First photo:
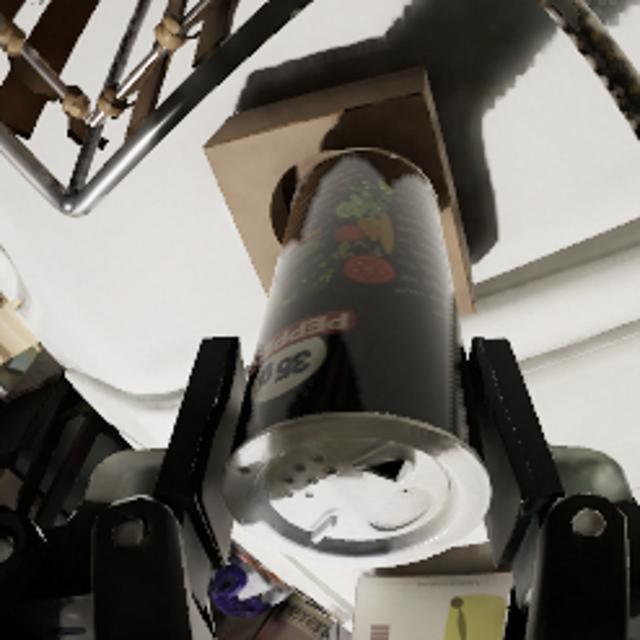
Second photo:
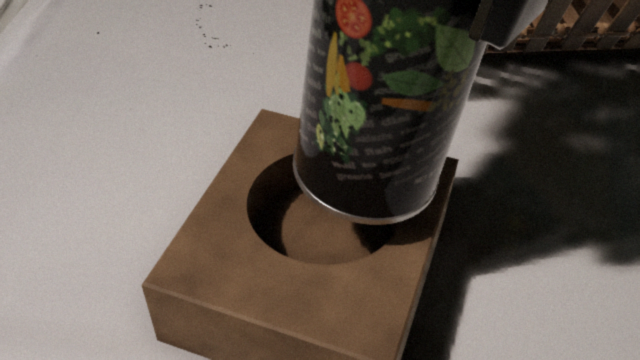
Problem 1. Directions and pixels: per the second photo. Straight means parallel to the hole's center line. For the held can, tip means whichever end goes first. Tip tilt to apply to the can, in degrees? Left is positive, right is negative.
-5°

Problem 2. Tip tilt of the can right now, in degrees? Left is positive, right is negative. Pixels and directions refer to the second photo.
+5°

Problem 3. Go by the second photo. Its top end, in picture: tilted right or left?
right

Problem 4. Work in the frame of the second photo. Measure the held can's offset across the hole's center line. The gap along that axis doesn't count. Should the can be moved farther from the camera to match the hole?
No

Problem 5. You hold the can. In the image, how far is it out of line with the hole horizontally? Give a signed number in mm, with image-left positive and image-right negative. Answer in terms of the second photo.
-10.7 mm
